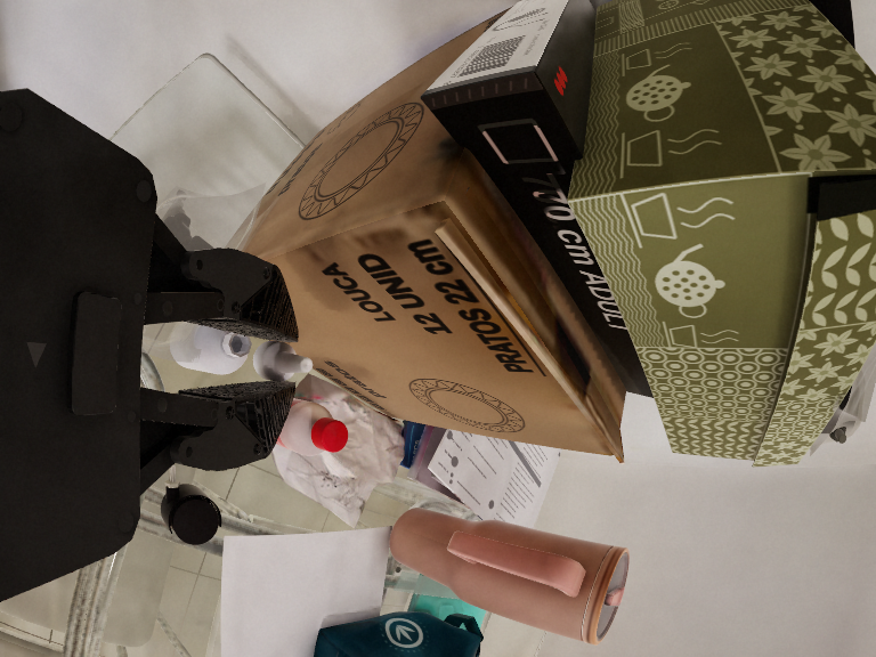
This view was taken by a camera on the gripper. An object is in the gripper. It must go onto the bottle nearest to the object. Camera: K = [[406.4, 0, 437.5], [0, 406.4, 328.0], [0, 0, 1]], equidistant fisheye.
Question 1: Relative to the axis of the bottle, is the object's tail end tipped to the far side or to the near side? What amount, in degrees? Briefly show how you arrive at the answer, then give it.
If it were straight, the object would be seen about 26° from end-on
It's seen about 21° from end-on
Its tail end leans 26 - 21 = 5° to the near side, so its leading end points to the far side
Answer: 5 deg to the near side

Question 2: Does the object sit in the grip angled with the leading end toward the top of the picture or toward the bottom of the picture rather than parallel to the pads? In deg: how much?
0 deg

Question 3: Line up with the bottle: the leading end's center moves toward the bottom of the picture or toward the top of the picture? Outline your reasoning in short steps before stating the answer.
Leading end at (270, 360), bottle at (240, 344)
Gap along the axis ≈ 35.1 mm
Pushed straight on, it lands at (244, 358)
Its miss has a component of 14.5 px toward the bottom of the picture
Scale that way ≈ 1.77 px/mm
Offset = 14.5 / 1.77 = 8.2 mm
Answer: Up

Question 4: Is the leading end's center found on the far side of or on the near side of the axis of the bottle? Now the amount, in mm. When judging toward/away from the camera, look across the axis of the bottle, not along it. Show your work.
Leading end at (270, 360), bottle at (240, 344)
Gap along the axis ≈ 35.1 mm
Pushed straight on, it lands at (244, 358)
Its miss has a component of 4.2 px to the far side
Scale that way ≈ 1.58 px/mm
Offset = 4.2 / 1.58 = 2.7 mm
Answer: 2.7 mm to the far side

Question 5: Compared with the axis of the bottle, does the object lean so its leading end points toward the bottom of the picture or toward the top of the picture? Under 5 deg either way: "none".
none

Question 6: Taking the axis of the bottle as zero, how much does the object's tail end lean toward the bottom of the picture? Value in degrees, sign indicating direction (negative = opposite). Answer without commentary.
1

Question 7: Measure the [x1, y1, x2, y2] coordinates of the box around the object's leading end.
[252, 341, 287, 380]

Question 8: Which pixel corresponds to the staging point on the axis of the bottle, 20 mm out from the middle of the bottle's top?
(253, 344)

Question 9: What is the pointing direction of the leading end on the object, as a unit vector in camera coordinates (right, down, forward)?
[-0.71, 0.02, 0.71]

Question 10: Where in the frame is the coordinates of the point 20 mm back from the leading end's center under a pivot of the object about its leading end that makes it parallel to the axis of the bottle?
(288, 361)

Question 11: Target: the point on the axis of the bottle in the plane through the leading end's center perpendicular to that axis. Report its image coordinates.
(265, 343)
